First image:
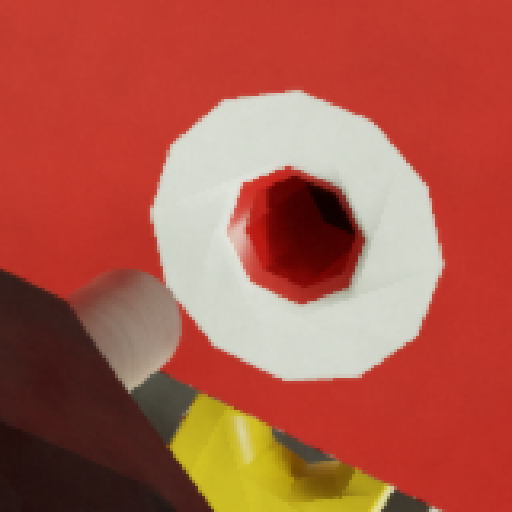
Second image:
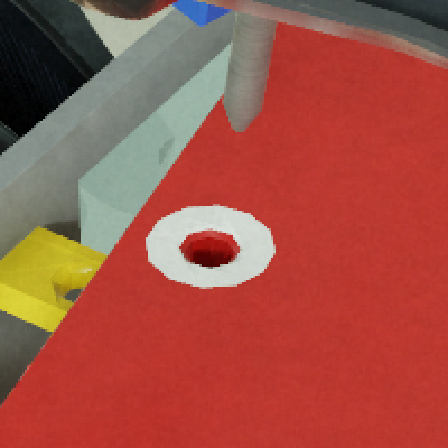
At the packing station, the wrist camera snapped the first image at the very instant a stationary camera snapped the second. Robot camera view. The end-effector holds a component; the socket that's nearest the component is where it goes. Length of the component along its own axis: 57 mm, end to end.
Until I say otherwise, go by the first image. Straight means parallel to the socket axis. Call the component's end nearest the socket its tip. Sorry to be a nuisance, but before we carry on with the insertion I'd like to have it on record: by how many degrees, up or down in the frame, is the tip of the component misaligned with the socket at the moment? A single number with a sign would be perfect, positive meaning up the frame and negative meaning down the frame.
-6°
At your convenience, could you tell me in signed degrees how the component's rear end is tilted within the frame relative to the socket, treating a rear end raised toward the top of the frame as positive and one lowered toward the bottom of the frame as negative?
+6°
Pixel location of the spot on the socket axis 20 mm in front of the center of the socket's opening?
(166, 336)
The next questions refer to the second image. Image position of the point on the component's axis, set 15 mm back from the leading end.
(251, 53)
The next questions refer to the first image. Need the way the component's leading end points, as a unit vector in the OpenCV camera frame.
[0.46, -0.16, 0.87]
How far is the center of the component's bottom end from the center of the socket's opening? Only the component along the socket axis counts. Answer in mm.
25 mm
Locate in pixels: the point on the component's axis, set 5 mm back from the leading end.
(129, 321)
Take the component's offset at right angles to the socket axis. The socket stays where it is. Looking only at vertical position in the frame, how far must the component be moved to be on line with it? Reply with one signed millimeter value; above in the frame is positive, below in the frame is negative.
-4 mm
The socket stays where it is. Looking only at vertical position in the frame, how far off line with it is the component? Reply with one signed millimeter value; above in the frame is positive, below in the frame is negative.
+4 mm
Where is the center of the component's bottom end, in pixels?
(158, 300)
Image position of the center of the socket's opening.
(291, 238)
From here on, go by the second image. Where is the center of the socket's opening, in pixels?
(210, 245)
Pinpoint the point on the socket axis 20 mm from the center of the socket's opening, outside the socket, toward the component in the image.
(212, 144)
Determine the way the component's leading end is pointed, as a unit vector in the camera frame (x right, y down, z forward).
[-0.10, 0.72, 0.68]
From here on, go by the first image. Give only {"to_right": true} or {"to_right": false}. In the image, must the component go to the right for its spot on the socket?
{"to_right": false}
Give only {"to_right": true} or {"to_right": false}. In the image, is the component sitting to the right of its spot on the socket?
{"to_right": true}
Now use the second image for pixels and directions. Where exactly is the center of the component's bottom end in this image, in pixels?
(238, 128)
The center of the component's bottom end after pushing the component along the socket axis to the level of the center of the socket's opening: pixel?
(235, 254)
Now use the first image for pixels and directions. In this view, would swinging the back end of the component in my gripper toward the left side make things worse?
No
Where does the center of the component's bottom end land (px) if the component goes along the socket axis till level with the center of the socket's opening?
(315, 183)
